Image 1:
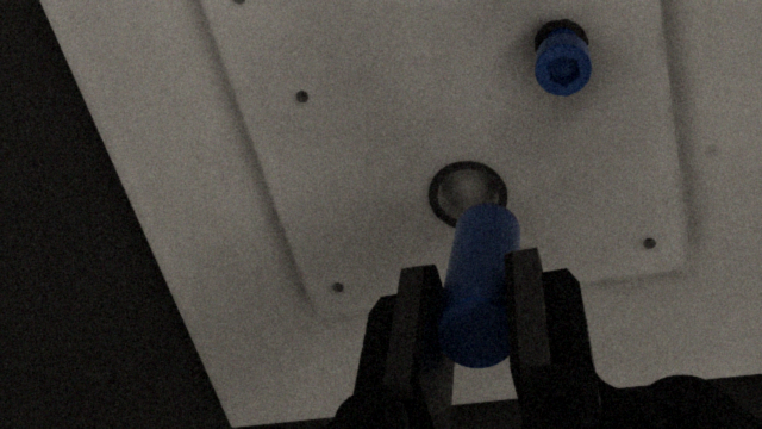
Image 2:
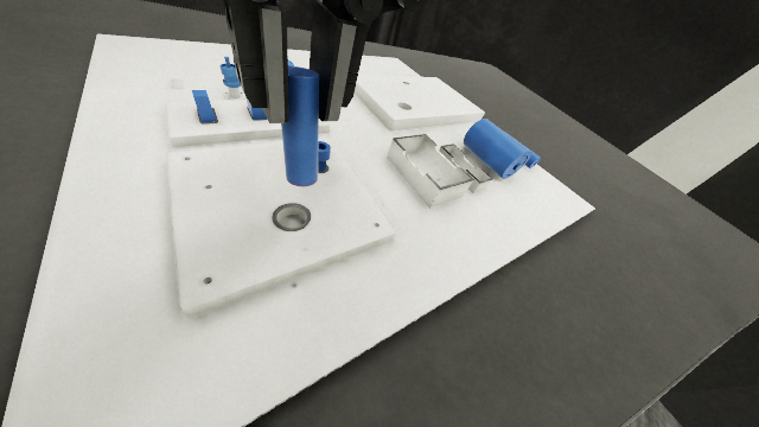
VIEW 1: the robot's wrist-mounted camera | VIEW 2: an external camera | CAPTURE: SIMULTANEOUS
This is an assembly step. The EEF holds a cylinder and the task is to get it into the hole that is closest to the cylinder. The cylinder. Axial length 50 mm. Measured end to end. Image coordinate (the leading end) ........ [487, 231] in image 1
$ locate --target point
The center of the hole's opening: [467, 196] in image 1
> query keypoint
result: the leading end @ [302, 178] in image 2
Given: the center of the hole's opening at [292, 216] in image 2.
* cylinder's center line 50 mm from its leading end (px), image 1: [478, 332]
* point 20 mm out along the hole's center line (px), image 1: [462, 234]
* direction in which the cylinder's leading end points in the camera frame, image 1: [0.14, -0.38, 0.91]
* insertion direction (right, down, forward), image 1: [0.15, -0.50, 0.85]
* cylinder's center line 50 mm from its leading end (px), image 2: [299, 72]
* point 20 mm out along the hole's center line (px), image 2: [290, 192]
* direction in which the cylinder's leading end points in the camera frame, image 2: [-0.19, 0.74, 0.64]
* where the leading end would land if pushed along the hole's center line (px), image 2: [302, 210]
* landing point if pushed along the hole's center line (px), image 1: [492, 182]
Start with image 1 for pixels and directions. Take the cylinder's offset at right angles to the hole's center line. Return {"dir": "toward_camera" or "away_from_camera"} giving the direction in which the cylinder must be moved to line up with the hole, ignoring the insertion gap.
{"dir": "away_from_camera"}
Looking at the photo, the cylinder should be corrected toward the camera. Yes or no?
No
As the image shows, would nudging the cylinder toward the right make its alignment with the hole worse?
Yes
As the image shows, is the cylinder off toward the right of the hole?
Yes
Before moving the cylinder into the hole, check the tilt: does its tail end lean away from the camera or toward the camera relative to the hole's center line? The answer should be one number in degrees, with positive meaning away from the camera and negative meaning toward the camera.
-8.0
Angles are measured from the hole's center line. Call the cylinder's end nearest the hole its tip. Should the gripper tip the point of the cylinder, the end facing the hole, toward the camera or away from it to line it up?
Toward the camera
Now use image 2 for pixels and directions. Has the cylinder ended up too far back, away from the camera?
Yes
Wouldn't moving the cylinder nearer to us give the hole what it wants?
Yes
